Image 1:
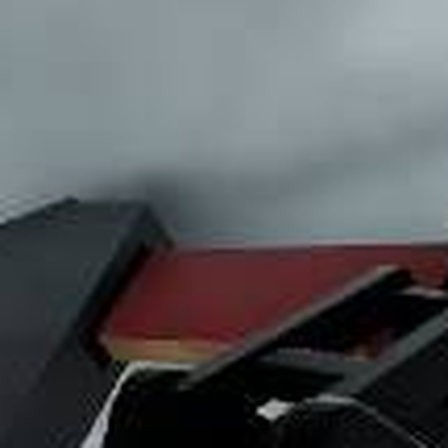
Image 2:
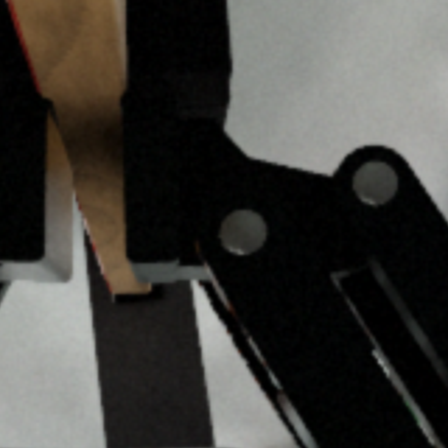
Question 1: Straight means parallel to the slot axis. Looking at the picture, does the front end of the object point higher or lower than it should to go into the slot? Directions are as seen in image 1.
lower

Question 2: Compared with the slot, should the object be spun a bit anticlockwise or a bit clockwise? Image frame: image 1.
anticlockwise

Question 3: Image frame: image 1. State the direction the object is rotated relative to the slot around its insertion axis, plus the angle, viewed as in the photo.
clockwise, 6°

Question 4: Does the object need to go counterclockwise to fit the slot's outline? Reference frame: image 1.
Yes
